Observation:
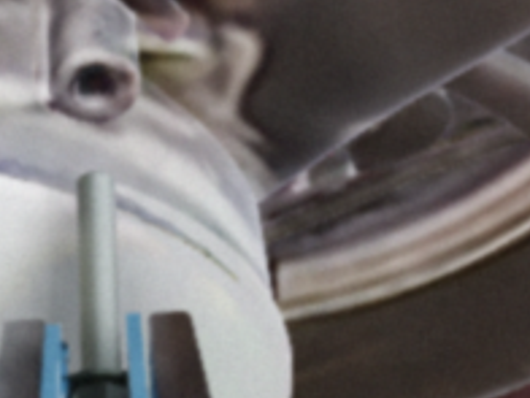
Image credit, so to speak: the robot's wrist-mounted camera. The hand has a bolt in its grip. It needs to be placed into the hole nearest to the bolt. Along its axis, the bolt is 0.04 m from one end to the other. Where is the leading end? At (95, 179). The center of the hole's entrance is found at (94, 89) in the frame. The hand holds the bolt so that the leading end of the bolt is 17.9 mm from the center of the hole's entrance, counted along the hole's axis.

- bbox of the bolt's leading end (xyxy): [76, 169, 115, 189]
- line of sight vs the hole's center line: 39°
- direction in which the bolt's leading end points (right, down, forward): [-0.03, -0.91, 0.42]
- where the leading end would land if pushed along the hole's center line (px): (93, 104)
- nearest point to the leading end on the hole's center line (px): (96, 164)
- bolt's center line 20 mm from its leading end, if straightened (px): (98, 274)
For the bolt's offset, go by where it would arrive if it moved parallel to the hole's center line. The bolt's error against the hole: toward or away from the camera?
Away
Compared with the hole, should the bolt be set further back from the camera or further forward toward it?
Further forward
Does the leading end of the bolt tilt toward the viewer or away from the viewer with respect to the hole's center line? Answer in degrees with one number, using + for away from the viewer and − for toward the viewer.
-17
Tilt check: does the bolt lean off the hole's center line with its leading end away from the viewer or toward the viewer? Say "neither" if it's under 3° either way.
toward
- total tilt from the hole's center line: 17°
